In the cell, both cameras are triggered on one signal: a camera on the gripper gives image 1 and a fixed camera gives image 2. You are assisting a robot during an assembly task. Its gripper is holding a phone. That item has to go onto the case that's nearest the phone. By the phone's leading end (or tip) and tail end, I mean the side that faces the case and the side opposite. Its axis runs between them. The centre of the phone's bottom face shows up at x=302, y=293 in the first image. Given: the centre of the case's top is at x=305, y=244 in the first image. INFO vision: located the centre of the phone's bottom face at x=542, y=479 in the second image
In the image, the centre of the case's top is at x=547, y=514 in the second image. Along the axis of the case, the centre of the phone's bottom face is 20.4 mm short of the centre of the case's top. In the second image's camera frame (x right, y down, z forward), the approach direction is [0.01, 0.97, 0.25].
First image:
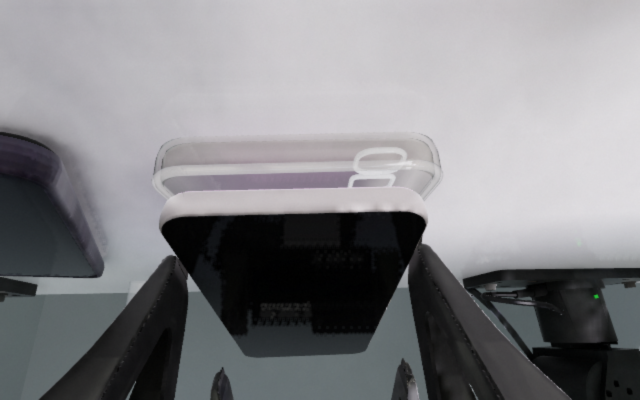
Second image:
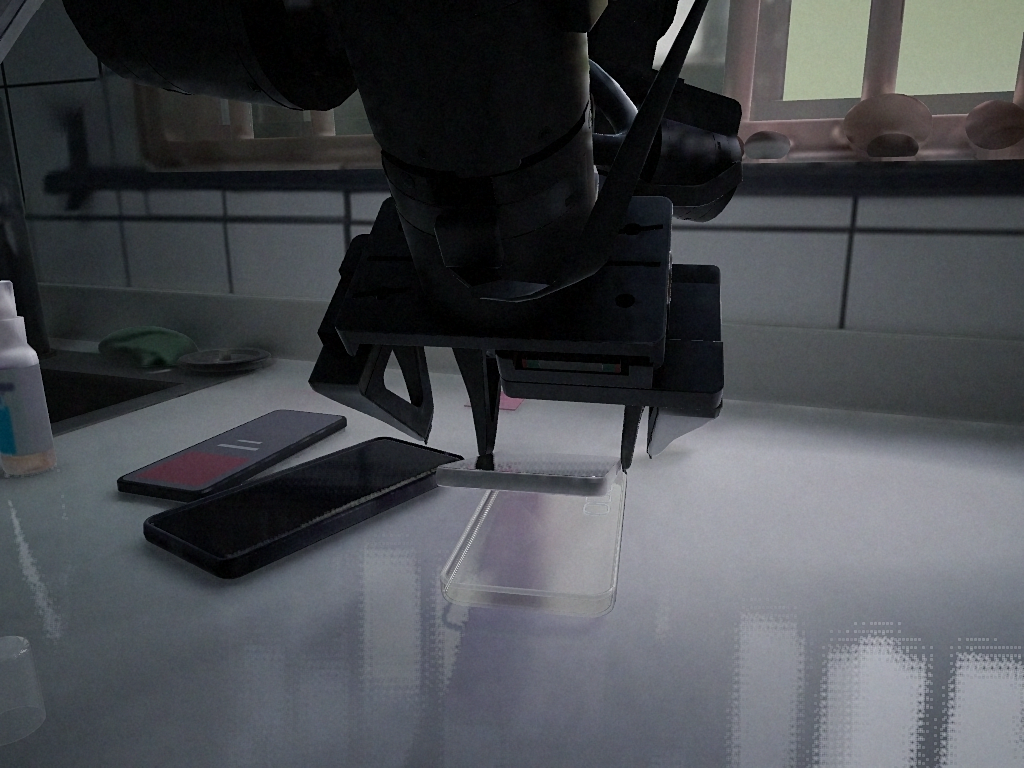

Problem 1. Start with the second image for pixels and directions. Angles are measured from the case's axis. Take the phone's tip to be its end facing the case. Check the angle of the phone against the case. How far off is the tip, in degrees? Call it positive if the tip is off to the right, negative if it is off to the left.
-2°
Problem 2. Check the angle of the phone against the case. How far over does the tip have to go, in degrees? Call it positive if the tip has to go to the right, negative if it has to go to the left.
+2°
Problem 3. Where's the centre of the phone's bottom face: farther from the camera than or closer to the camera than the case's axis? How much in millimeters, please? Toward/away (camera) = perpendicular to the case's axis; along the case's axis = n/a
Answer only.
3.6 mm closer
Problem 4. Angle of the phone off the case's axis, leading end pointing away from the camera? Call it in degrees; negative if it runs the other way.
-16
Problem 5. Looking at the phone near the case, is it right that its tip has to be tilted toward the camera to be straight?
No
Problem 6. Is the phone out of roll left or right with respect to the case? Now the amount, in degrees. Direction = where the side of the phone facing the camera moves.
1° left
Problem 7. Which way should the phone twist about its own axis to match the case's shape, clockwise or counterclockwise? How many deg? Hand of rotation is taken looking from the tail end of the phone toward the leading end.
1° counterclockwise
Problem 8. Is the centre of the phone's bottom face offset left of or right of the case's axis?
left
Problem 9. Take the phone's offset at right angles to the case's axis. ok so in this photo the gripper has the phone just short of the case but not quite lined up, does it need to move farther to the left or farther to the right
farther to the right
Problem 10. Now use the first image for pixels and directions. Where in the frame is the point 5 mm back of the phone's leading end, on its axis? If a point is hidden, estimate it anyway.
x=302, y=305
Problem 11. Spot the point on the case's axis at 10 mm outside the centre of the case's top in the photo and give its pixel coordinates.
x=306, y=267
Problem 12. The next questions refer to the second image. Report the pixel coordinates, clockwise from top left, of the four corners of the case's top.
x=502, y=458, x=628, y=466, x=616, y=599, x=432, y=582
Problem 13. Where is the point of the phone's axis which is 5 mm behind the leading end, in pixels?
x=543, y=468
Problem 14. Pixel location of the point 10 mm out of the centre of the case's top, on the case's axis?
x=547, y=495
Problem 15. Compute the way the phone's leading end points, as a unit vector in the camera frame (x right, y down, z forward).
[-0.05, 1.00, -0.03]
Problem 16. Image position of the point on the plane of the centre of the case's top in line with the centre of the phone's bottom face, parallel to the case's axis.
x=542, y=517
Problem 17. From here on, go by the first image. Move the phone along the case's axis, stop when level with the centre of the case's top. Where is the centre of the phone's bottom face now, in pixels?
x=301, y=246
